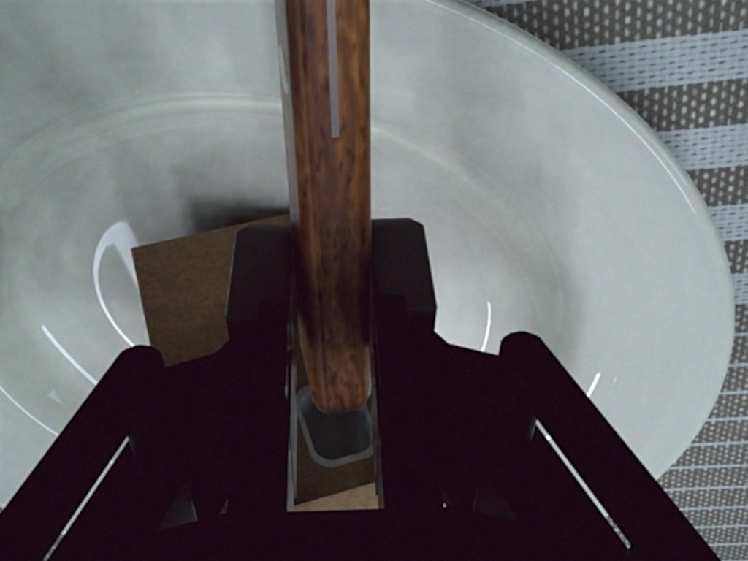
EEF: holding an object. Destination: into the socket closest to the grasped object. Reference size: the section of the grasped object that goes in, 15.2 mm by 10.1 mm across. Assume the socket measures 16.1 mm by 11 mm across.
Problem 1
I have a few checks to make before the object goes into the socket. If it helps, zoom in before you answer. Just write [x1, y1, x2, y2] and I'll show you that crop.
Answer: [10, 121, 450, 561]
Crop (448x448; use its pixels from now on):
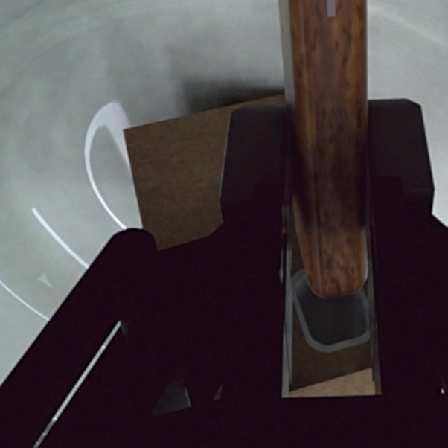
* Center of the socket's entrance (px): (331, 304)
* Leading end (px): (332, 268)
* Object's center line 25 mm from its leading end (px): (328, 166)
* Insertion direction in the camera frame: [0.00, 0.69, 0.72]
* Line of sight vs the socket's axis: 35°
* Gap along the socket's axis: 13 mm
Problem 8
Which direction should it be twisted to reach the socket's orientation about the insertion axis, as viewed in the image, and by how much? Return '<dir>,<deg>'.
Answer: counterclockwise,5
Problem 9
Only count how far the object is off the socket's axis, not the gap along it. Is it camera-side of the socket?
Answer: Yes.
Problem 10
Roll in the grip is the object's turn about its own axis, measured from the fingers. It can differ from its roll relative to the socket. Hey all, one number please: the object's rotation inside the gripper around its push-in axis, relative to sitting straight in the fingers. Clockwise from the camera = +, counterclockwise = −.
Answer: -10°
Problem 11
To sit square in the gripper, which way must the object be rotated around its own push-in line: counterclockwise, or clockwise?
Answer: It must be rotated clockwise, by 10 degrees.
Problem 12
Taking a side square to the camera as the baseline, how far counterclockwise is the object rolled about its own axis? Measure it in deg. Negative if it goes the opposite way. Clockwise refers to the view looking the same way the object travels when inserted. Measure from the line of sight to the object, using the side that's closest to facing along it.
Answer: +10
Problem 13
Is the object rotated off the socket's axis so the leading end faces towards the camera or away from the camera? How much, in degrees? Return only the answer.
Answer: 0°
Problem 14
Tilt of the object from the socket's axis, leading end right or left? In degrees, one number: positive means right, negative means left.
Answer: 0
